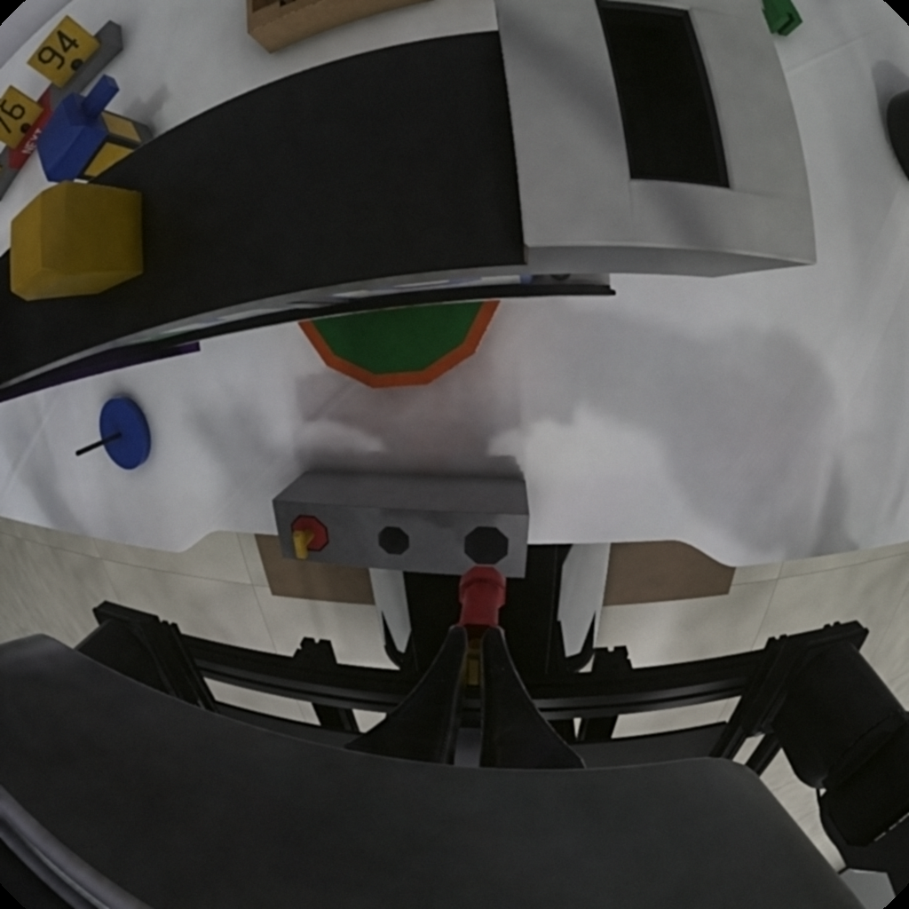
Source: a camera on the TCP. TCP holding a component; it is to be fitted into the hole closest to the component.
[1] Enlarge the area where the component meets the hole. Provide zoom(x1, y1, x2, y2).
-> zoom(320, 450, 570, 700)
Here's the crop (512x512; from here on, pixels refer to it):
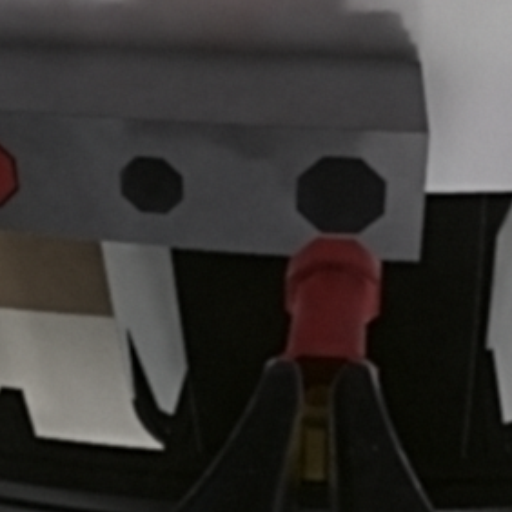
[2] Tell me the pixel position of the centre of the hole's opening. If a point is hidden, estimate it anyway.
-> [340, 196]
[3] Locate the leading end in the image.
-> [335, 272]
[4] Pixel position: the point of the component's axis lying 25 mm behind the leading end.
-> [327, 344]
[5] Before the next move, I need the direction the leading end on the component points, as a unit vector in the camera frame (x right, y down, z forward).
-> [0.12, -0.29, 0.95]
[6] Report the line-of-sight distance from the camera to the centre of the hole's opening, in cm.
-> 21.1 cm
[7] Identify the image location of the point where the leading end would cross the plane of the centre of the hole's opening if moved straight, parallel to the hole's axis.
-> [340, 209]
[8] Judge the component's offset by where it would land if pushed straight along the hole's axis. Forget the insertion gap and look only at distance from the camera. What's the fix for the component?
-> Move it toward the camera.
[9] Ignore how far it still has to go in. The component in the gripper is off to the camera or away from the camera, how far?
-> Away from the camera, 4 mm.
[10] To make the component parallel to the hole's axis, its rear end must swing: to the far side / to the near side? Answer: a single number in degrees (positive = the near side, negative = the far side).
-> -2
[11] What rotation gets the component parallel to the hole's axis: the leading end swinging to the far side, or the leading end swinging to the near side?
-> near side
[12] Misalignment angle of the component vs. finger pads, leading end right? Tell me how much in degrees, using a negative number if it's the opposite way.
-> 1
